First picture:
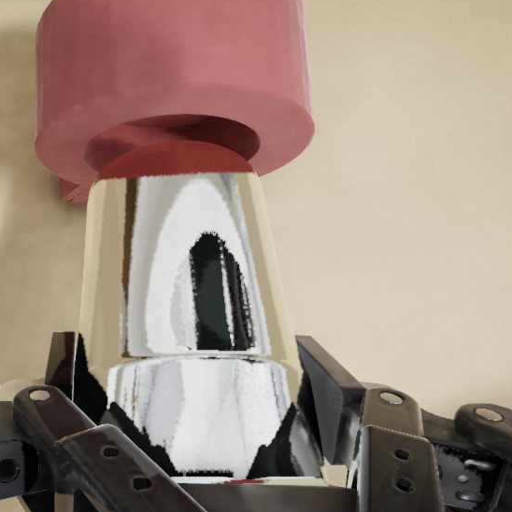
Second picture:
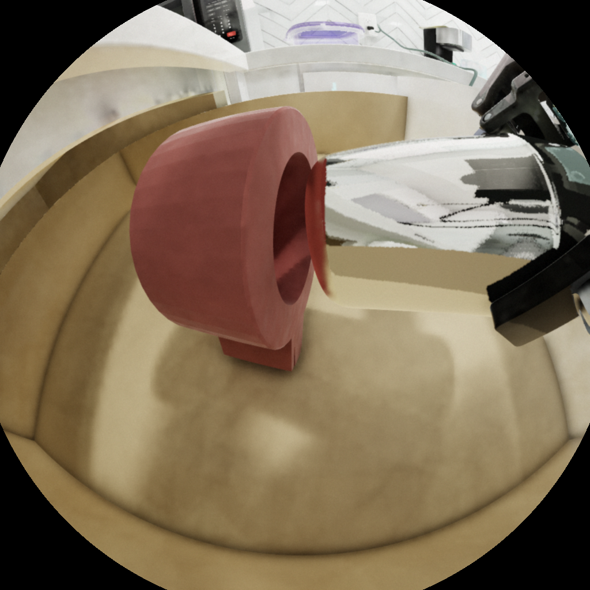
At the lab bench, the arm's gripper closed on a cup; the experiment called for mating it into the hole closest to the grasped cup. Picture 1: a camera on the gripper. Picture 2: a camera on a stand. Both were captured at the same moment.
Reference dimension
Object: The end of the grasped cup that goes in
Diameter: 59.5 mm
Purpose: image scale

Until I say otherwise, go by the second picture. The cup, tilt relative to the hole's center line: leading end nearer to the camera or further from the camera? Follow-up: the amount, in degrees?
Further, 10°
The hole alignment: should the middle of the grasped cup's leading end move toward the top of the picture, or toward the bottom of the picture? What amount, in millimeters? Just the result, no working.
Up, 0.1 mm
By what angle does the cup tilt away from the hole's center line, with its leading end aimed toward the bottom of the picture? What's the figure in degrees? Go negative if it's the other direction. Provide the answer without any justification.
+11
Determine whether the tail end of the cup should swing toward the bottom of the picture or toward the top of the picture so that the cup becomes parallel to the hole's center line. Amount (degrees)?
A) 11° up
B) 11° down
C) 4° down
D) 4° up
B
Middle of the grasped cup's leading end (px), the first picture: (172, 186)
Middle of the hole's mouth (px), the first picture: (170, 154)
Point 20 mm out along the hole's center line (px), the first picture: (172, 209)
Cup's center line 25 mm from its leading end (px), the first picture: (176, 251)
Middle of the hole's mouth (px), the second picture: (300, 229)
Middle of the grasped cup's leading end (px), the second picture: (330, 231)
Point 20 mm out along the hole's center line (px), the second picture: (352, 233)
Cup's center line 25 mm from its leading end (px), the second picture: (396, 226)
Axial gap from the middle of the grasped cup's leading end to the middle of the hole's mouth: 11.8 mm
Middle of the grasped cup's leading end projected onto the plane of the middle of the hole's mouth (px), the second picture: (301, 229)
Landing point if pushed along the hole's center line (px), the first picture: (170, 154)
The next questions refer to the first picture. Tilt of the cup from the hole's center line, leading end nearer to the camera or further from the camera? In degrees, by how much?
Further, 15°
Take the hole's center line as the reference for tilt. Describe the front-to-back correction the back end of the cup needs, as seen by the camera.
Leaning away from the camera
